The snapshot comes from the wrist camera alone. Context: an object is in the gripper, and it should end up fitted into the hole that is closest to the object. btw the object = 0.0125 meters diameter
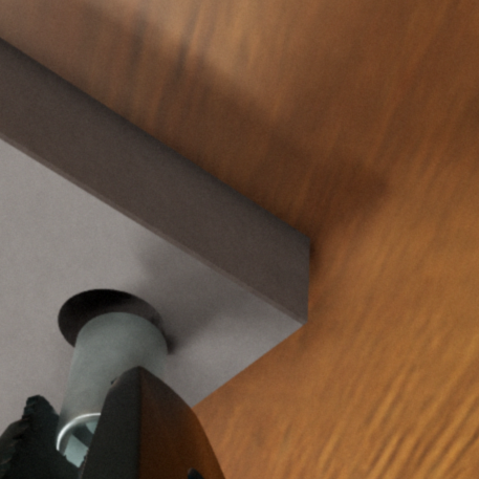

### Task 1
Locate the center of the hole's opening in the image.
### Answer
(111, 326)
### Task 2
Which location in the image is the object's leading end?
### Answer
(121, 346)
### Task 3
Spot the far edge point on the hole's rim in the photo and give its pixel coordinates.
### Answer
(105, 361)
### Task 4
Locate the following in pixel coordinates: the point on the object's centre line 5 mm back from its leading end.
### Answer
(117, 370)
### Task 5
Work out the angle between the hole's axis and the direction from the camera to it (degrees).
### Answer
49.0
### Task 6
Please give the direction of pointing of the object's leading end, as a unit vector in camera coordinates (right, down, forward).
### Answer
[0.09, -0.51, 0.85]
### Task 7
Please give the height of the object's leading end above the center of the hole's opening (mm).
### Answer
2
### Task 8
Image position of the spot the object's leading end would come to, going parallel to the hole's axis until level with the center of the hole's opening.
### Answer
(123, 337)
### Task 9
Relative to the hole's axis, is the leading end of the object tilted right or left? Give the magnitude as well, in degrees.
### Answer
0.5° left
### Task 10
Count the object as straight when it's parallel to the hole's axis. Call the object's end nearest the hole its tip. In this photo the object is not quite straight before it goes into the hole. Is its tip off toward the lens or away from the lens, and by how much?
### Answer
Away from the lens, 11.3°
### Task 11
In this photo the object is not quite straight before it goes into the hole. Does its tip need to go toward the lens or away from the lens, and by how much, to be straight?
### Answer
Toward the lens, 11.3°
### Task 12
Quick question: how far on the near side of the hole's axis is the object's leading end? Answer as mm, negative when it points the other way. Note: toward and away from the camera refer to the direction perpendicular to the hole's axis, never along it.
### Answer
-2
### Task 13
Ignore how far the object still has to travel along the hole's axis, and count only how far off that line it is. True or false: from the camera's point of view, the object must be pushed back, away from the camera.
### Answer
False
